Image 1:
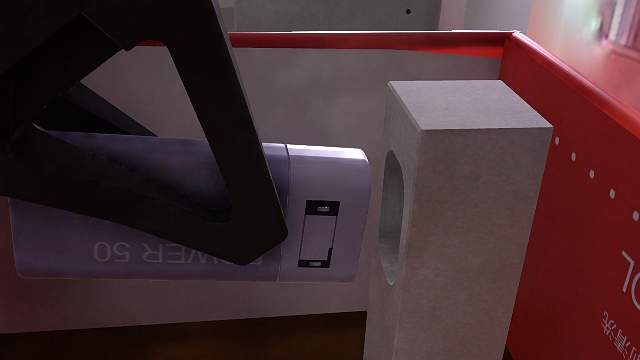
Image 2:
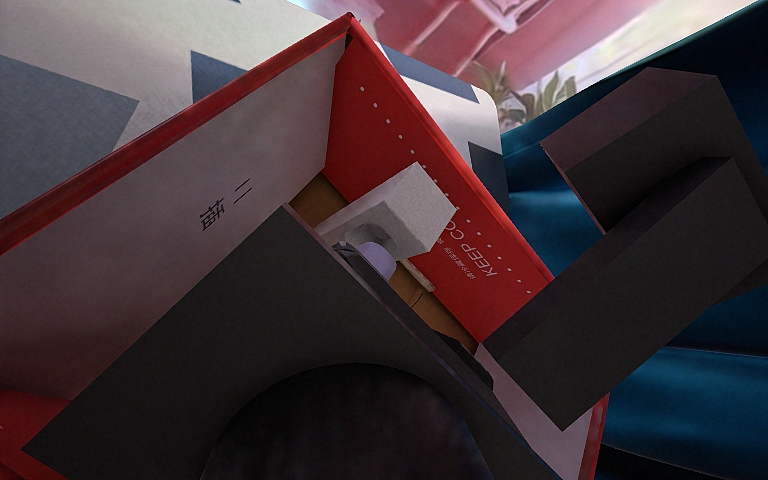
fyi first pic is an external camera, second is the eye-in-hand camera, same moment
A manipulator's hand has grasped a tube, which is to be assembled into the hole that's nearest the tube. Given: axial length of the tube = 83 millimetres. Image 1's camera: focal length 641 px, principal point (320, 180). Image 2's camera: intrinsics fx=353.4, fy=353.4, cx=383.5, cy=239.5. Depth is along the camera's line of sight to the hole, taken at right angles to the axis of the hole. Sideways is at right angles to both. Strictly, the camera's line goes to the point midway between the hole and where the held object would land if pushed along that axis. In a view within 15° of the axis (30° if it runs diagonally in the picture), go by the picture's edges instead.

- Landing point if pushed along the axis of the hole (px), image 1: (395, 215)
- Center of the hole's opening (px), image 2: (369, 242)
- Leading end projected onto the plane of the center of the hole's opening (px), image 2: (379, 247)

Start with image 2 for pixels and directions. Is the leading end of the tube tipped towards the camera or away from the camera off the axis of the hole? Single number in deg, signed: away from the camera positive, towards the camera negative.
5
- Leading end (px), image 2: (368, 261)
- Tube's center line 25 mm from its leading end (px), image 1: (262, 213)

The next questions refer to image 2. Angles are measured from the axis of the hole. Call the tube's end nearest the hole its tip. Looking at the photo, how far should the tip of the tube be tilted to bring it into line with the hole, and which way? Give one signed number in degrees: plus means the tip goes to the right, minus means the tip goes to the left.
2°

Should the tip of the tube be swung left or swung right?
It should be swung right.
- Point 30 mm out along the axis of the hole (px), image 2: (336, 282)
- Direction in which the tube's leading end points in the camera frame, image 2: [0.46, -0.66, 0.60]
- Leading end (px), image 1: (356, 216)
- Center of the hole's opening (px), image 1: (390, 218)

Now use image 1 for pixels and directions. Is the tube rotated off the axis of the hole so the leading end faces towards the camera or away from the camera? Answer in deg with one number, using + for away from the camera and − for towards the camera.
4
